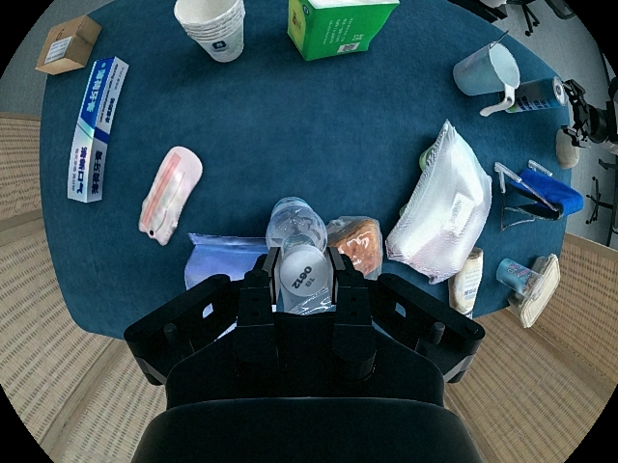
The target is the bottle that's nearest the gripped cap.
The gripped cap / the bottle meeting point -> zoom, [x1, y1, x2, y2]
[250, 210, 350, 310]
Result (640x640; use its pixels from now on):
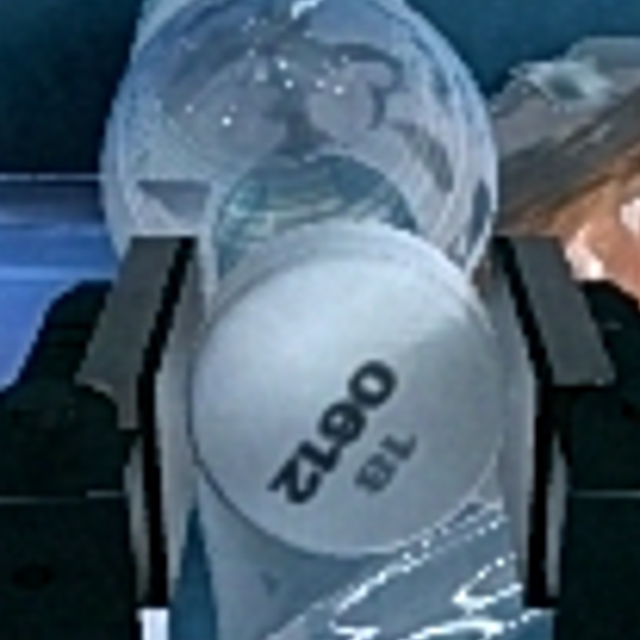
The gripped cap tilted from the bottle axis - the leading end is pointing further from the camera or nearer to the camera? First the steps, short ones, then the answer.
If it were straight, the gripped cap would be seen about 24° from end-on
It's seen about 18° from end-on
Its rear end leans 24 - 18 = 6° nearer to the camera, so its leading end points further from the camera
Final answer: Further
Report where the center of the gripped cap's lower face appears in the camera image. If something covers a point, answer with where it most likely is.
(345, 361)
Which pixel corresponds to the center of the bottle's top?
(325, 287)
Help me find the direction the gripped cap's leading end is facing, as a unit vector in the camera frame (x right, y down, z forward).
[-0.03, -0.16, 0.99]
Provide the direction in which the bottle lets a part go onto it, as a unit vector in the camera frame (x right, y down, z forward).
[-0.12, -0.25, 0.96]
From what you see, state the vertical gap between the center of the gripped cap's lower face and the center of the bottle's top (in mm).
23.1
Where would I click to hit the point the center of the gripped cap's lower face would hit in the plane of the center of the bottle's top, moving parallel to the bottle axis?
(326, 285)
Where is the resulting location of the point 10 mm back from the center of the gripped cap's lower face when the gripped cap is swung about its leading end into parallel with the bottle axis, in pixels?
(354, 401)
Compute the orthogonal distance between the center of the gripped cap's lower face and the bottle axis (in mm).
0.3
